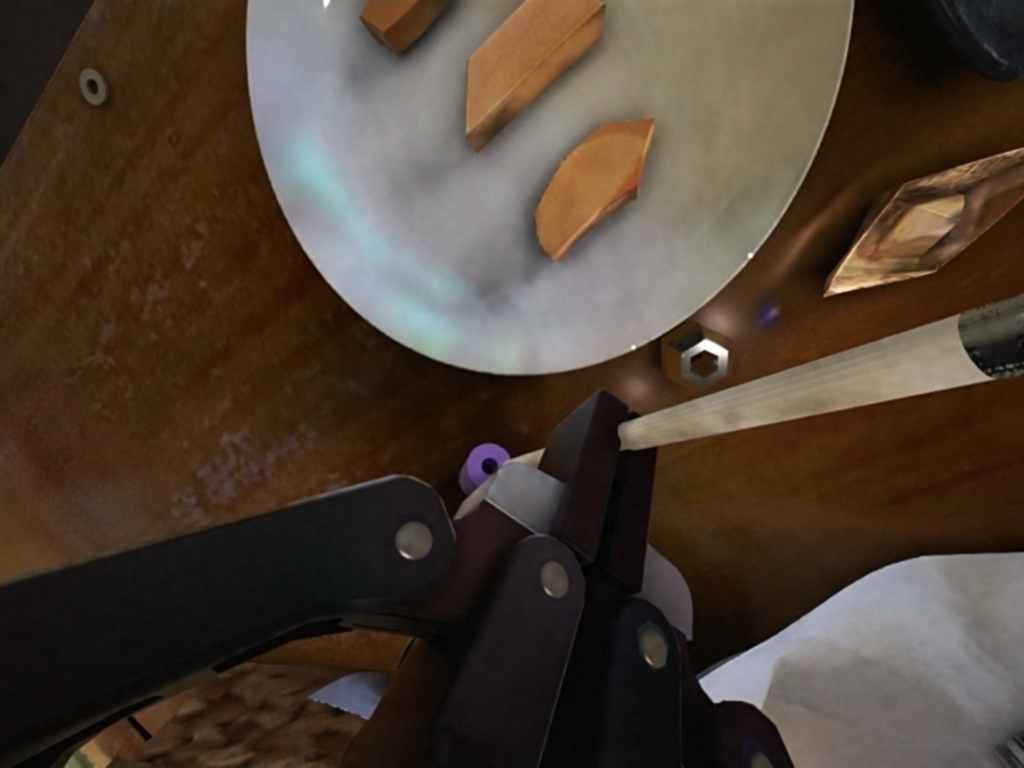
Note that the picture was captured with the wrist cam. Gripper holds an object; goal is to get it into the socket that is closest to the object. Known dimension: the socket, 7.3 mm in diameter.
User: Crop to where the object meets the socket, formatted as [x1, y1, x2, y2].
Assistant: [430, 420, 530, 520]
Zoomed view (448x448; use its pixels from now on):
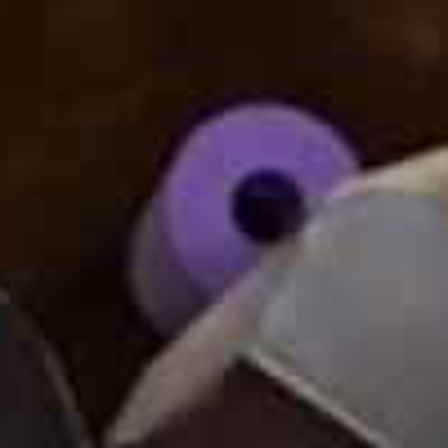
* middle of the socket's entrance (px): [267, 206]
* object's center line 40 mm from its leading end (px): [428, 194]
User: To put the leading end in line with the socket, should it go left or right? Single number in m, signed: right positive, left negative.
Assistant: -0.0024
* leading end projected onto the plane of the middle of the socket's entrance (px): [290, 231]
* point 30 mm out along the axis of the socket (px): [322, 145]
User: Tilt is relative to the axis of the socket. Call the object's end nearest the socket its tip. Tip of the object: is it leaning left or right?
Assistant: Left.
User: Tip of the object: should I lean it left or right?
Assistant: Right.
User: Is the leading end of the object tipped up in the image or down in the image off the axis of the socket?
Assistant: up
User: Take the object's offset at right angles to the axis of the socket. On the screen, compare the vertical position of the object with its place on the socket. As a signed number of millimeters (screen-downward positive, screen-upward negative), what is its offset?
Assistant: +2.4 mm
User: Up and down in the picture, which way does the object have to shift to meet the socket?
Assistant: Up
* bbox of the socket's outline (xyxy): [231, 169, 303, 243]
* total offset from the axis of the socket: 0.0034 m
